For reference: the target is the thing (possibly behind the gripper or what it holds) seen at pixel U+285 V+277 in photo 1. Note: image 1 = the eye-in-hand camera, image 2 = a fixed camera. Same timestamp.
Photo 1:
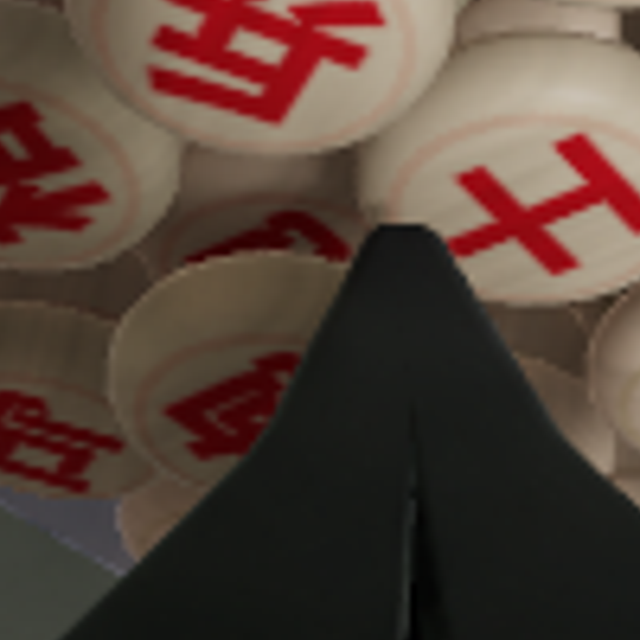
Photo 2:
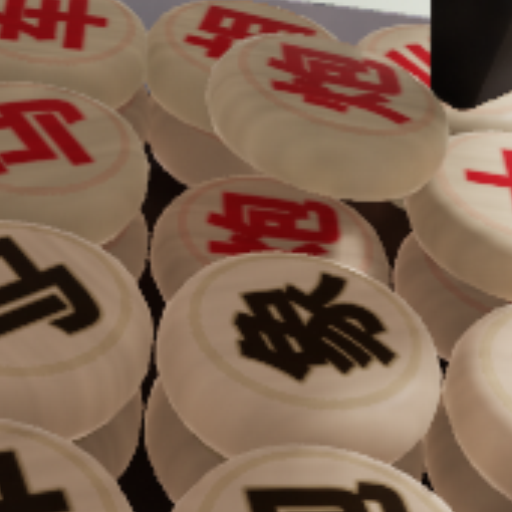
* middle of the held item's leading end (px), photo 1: (282, 348)
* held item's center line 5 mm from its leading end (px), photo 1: (278, 396)
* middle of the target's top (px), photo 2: (275, 232)
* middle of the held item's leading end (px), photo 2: (318, 145)
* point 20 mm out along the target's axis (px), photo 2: (307, 75)
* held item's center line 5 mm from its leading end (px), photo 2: (330, 105)
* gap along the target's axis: 10.2 mm
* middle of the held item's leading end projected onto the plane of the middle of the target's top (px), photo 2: (301, 222)
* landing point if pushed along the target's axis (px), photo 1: (293, 250)
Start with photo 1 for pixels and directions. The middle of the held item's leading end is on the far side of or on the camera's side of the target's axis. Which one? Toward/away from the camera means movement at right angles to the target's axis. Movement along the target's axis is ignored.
camera's side
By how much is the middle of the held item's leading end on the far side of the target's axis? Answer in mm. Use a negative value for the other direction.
-3.9
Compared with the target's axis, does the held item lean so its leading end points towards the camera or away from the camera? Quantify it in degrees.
5.5 deg away
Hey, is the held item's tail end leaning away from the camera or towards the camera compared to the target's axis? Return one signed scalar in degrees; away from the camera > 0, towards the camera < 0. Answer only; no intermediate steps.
-5.5
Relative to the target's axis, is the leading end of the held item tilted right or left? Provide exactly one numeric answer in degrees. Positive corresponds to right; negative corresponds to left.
-1.4
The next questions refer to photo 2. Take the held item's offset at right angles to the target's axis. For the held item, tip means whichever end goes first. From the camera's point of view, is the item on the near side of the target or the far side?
The far side.
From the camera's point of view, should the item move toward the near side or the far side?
Toward the near side.
